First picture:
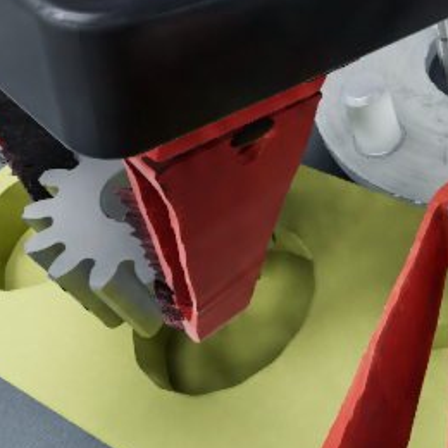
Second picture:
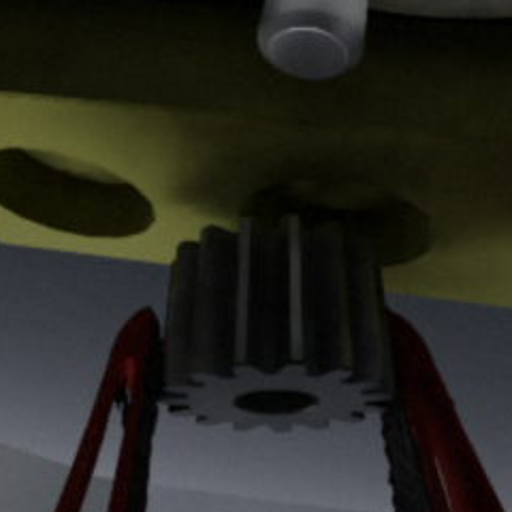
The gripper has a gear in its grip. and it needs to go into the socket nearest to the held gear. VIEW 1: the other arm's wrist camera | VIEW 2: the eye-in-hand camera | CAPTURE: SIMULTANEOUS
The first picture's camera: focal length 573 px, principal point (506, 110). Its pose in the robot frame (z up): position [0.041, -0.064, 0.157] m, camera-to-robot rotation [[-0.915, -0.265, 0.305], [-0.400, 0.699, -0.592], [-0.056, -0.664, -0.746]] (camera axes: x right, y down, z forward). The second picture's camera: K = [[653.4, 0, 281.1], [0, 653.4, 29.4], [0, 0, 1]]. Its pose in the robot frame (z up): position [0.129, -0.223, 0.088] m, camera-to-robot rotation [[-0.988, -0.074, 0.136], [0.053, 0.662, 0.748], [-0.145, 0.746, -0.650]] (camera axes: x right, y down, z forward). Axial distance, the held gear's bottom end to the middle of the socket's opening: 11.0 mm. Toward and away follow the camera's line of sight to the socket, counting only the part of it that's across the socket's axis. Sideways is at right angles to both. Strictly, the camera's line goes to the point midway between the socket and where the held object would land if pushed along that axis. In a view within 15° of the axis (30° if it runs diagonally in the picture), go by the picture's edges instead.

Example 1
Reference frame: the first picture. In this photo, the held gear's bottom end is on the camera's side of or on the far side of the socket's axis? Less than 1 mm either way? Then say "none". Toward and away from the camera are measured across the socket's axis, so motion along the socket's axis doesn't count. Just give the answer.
Far side
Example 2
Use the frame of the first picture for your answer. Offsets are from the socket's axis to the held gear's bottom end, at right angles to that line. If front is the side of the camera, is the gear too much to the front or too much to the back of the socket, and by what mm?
Too much to the back, 12 mm.
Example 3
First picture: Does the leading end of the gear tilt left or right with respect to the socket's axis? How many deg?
5 degrees left
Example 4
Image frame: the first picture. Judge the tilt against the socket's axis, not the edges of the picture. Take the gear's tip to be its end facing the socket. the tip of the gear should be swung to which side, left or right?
right
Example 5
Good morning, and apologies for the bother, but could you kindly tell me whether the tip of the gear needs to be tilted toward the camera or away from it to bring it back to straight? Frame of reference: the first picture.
Toward
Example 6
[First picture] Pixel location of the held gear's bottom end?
(183, 247)
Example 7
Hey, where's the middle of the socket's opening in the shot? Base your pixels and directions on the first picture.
(226, 300)
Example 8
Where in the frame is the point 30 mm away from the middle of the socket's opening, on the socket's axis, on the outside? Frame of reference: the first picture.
(164, 238)
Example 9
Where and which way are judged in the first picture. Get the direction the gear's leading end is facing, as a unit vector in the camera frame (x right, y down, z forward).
[-0.10, 0.65, 0.76]
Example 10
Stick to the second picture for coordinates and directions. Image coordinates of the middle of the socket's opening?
(336, 228)
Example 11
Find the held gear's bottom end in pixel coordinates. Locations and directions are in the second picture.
(276, 263)
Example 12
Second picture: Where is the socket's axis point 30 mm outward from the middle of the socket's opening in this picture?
(321, 378)
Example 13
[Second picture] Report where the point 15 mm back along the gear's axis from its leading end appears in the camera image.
(276, 340)
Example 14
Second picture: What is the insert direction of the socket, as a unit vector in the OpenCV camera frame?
[0.15, -0.75, 0.65]
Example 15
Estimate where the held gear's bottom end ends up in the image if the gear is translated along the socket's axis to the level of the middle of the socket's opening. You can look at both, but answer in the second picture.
(283, 214)
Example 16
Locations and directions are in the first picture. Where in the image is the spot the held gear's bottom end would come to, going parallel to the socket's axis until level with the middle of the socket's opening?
(203, 268)
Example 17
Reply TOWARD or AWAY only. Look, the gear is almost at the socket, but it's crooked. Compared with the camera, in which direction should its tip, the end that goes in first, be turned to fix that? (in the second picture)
TOWARD
